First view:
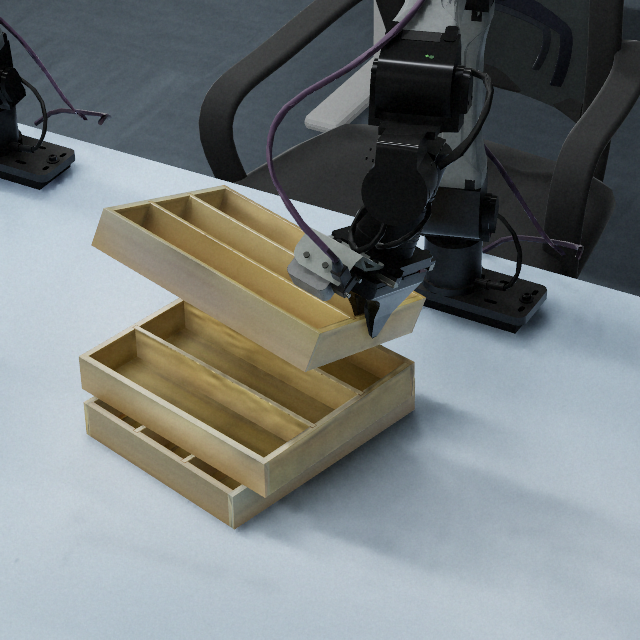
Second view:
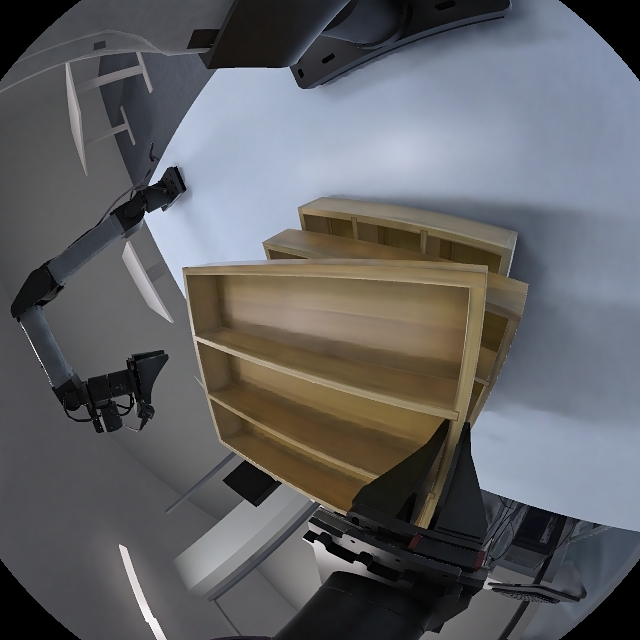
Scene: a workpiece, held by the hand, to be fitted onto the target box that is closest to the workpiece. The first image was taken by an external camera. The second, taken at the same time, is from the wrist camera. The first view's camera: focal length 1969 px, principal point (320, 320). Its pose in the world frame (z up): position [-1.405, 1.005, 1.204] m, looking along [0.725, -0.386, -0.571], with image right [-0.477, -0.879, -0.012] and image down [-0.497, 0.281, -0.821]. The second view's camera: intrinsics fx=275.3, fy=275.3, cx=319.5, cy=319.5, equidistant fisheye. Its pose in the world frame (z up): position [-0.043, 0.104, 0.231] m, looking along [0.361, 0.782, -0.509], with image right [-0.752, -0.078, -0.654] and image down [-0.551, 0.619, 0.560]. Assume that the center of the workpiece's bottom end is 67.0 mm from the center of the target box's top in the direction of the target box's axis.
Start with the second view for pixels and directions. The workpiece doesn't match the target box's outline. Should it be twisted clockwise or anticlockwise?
clockwise
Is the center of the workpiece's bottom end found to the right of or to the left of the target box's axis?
Left
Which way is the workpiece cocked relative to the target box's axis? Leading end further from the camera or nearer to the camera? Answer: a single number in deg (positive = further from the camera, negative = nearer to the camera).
23
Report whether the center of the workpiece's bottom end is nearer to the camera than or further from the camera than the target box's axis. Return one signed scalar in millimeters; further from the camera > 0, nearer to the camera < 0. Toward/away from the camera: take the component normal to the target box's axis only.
-16
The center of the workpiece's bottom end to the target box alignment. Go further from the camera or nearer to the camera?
Further
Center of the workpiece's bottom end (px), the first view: (255, 290)
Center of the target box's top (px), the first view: (246, 359)
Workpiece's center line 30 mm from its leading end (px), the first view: (265, 262)
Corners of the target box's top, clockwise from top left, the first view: (77, 356), (230, 267), (415, 361), (264, 464)
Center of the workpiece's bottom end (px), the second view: (314, 384)
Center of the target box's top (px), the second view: (366, 356)
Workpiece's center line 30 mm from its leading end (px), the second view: (292, 400)
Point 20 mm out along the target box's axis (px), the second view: (355, 368)
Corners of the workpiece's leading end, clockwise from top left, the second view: (214, 262), (487, 265), (435, 511), (242, 427)
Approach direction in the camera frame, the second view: [0.65, -0.56, 0.51]
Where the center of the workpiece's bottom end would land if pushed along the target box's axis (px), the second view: (360, 338)
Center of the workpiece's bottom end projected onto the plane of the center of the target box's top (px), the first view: (257, 346)
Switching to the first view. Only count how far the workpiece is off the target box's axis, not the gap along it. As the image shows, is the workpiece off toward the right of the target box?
Yes
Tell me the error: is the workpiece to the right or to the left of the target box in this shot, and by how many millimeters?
To the right, 11 millimeters
